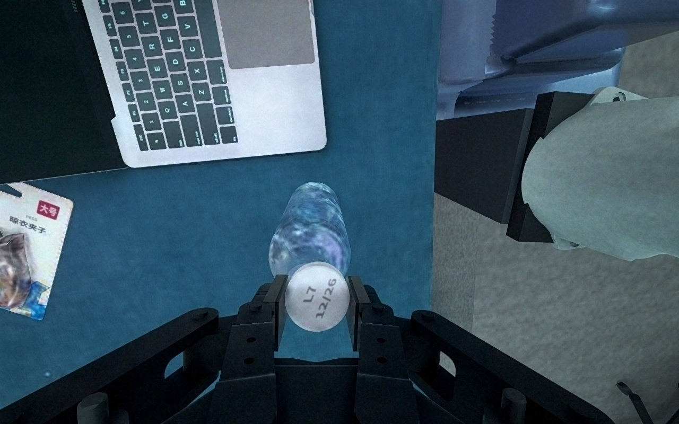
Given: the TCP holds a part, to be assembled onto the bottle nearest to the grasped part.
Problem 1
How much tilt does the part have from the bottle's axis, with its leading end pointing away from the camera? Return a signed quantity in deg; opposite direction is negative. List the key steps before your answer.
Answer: If it were straight, the part would be seen about 32° from end-on
It's seen about 10° from end-on
Its tail end leans 32 - 10 = 22° nearer to the camera, so its leading end points further from the camera
So: 22
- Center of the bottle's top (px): [307, 283]
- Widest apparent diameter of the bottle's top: 46 px
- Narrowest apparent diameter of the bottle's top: 40 px
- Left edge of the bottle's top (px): [284, 283]
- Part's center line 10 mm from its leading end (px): [317, 294]
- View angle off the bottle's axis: 30°
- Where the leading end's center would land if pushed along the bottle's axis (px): [317, 283]
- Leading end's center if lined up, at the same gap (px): [307, 291]
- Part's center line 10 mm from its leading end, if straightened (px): [317, 301]
